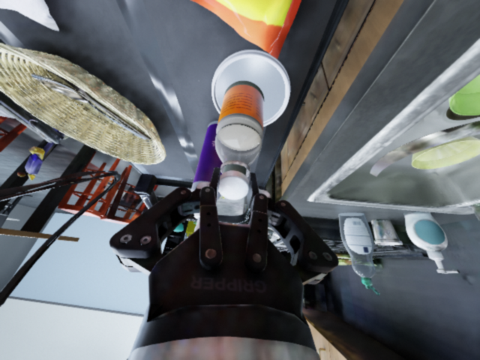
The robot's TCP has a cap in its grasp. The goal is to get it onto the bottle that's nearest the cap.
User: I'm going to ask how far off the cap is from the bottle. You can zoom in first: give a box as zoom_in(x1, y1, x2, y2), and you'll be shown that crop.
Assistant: zoom_in(190, 120, 290, 220)
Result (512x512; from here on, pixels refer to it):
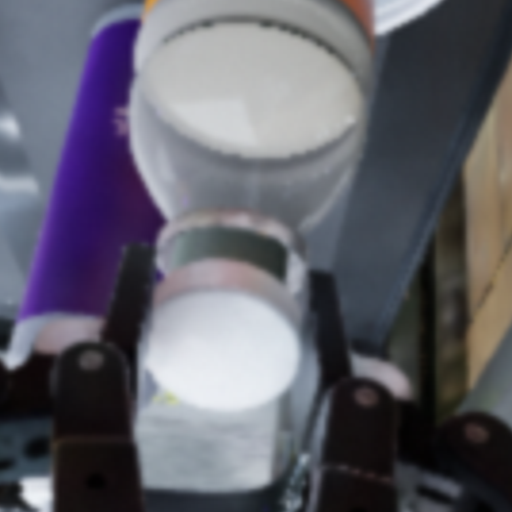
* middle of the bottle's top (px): (233, 268)
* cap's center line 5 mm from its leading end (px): (221, 340)
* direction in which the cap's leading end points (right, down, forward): [0.05, -0.64, 0.77]
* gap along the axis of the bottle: 14.3 mm
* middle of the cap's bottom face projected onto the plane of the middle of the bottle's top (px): (231, 268)
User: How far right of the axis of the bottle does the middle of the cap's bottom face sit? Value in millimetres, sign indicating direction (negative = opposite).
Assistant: -0.5
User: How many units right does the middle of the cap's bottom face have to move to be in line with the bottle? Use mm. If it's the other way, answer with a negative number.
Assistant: 0.5
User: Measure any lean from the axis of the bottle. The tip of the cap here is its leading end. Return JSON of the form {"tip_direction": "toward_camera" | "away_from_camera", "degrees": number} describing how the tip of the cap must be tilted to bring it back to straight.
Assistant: {"tip_direction": "toward_camera", "degrees": 23.0}
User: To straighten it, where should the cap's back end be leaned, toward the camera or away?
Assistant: It should be leaned away from the camera.
